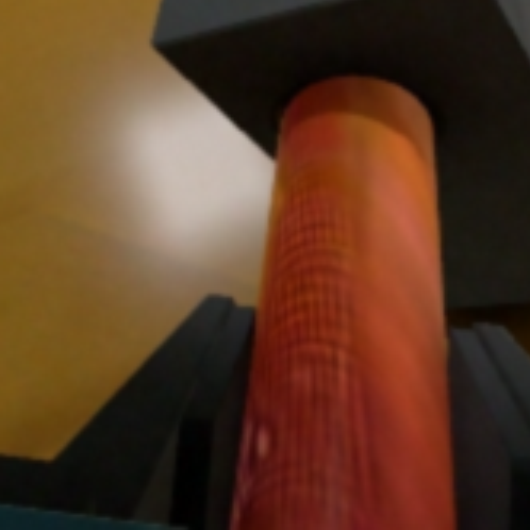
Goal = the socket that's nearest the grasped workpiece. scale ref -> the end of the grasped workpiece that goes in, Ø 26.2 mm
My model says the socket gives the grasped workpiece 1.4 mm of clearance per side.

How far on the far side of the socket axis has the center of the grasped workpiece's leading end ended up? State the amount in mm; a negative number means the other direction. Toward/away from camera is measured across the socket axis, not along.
-4
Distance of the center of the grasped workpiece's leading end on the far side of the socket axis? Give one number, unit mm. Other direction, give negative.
-4
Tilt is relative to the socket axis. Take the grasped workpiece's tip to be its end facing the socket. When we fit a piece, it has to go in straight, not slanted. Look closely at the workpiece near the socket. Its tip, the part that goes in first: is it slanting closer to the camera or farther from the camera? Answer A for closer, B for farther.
B
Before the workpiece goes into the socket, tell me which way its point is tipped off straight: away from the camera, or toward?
Away
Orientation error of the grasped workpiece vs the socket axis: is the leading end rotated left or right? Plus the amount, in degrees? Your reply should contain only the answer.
1° left
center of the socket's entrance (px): (357, 123)
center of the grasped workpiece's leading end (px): (356, 128)
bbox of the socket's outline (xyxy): [277, 80, 439, 161]
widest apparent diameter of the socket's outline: 162 px
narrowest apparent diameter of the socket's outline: 82 px
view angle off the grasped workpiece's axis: 48°
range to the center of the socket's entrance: 15.6 cm
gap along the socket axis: 3 mm
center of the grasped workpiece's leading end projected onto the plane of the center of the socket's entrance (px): (357, 111)
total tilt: 13°
